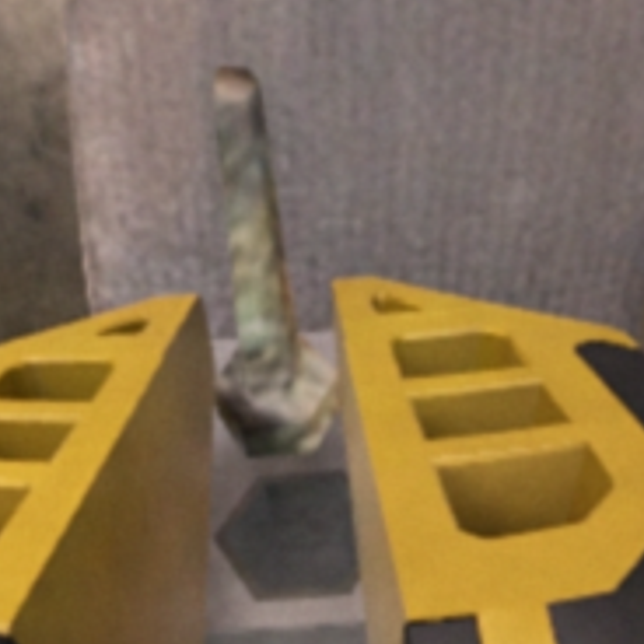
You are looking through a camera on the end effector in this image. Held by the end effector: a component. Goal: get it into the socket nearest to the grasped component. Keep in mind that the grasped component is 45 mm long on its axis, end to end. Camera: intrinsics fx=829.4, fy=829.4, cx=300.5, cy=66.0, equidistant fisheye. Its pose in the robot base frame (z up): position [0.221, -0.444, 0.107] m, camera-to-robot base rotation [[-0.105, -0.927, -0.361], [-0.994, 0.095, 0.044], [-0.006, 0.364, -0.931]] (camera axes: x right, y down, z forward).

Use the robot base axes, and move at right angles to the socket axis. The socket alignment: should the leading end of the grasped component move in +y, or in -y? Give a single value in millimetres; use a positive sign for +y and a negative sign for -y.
-1.1
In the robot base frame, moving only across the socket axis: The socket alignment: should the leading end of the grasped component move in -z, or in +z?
+z
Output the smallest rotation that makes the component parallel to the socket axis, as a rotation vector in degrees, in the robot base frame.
[0, 7, 0]
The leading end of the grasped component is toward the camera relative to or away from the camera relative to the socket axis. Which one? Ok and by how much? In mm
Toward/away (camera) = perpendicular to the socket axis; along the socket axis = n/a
away, 7.1 mm
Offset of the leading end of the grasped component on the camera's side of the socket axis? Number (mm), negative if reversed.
-7.1
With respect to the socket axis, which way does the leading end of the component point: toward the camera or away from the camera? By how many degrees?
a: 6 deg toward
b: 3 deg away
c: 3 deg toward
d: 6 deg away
d
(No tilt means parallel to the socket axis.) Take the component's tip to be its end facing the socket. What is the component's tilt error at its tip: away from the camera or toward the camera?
The tip is off by 6° away from the camera.
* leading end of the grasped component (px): [279, 411]
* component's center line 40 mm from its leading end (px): [224, 137]
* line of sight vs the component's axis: 39 deg
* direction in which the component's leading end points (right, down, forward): [0.11, 0.88, 0.47]
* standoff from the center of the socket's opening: 15.8 mm
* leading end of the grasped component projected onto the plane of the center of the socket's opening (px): [293, 491]
